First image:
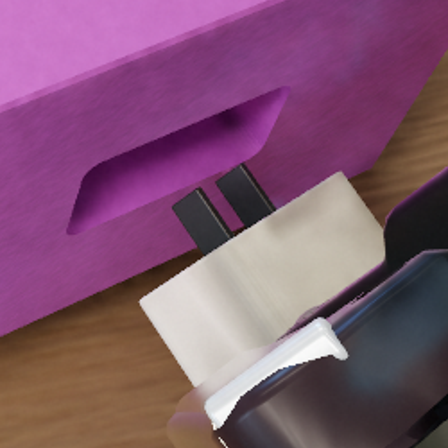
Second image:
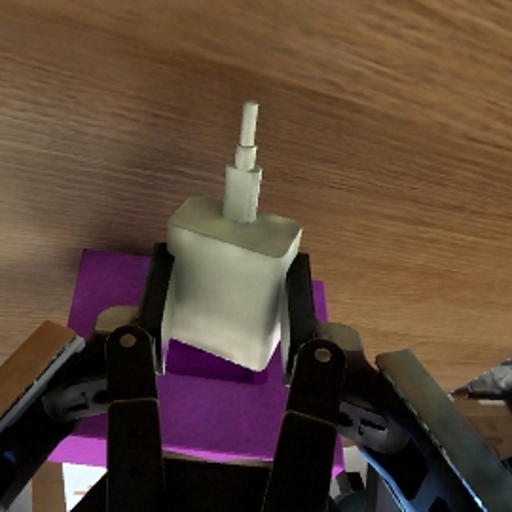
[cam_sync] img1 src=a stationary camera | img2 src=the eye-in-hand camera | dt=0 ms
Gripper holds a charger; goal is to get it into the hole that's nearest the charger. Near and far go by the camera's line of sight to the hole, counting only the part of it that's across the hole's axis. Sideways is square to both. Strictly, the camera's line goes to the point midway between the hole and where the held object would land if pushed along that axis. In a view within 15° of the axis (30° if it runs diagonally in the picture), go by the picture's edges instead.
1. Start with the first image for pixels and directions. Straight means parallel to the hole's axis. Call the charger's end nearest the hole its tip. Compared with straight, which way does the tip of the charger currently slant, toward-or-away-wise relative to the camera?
Toward the camera
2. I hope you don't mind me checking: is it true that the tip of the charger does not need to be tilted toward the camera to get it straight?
Yes
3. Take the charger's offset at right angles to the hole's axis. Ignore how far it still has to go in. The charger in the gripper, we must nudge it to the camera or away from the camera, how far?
Away from the camera, 3.1 mm.
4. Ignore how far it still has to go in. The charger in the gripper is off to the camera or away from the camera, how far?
To the camera, 3.1 mm.
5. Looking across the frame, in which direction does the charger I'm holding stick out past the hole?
To the right.
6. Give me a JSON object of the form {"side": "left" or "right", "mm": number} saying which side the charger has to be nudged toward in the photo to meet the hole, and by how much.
{"side": "left", "mm": 1.7}
